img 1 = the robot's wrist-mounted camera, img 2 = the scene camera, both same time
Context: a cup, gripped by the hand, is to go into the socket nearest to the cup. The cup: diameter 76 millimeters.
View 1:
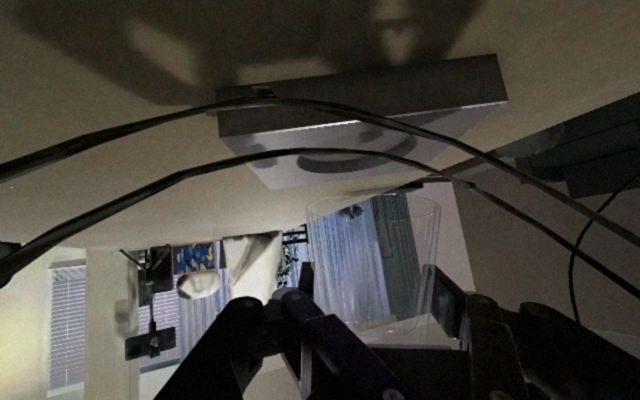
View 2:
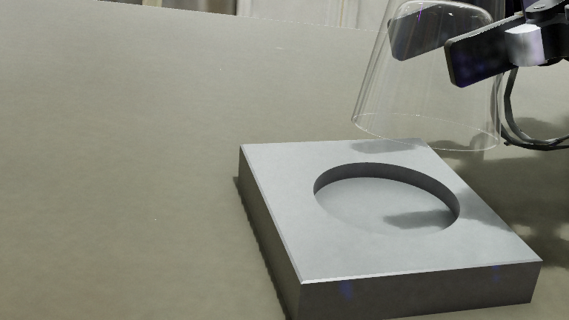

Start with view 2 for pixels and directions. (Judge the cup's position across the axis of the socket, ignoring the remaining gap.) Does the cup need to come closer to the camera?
Yes.

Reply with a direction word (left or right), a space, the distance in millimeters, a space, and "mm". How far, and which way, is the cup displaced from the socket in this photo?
right 13.5 mm

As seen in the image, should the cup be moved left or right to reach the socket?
Left

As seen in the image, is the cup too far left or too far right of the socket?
Too far right

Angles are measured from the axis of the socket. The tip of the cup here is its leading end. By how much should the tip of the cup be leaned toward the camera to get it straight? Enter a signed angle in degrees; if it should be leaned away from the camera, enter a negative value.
-11°

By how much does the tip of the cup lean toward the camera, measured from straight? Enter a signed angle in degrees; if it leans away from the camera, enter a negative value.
11°

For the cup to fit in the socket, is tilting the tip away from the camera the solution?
Yes
